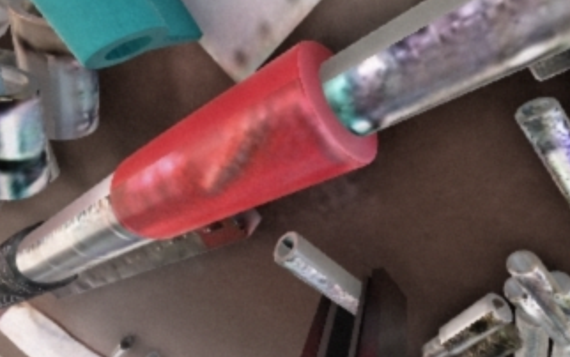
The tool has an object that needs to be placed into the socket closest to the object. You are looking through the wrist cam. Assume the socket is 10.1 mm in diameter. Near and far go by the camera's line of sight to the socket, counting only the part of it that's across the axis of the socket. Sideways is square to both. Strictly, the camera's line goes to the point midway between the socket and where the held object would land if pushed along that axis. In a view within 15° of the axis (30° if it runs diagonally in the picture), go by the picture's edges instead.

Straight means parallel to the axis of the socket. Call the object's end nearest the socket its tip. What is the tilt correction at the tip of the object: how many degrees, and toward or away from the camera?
10° away from the camera

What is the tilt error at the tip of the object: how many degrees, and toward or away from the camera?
10° toward the camera

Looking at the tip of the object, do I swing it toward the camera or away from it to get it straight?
Away

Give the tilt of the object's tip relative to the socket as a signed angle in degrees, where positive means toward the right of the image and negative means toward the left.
-14°

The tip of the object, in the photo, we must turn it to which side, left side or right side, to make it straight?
right

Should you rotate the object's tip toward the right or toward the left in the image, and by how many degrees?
Toward the right, 14°

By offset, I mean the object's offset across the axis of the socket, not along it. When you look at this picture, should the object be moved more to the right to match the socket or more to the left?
left
